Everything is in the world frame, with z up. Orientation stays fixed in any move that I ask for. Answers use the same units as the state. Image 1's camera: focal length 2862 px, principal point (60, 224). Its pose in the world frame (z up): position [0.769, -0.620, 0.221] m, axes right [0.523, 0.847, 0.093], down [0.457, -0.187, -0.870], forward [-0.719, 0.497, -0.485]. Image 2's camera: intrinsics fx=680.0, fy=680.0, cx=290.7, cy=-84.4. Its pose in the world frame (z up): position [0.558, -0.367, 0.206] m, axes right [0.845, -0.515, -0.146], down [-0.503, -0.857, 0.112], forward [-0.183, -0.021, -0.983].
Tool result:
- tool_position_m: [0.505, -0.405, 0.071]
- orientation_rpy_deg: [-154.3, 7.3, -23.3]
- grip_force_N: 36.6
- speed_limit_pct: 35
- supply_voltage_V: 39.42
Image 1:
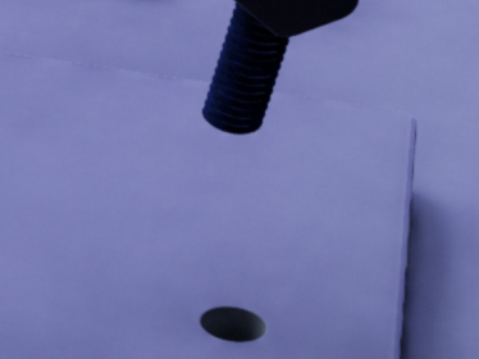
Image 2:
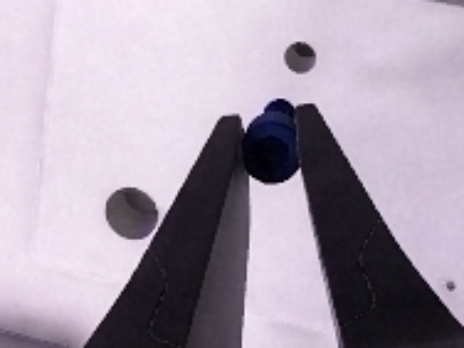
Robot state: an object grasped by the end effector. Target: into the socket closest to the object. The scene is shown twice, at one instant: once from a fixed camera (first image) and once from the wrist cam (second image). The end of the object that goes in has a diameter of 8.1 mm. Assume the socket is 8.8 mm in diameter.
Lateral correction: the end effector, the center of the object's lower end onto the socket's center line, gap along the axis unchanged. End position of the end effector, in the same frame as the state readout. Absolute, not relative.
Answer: [0.508, -0.402, 0.071]
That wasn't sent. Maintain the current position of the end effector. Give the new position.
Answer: [0.505, -0.405, 0.071]
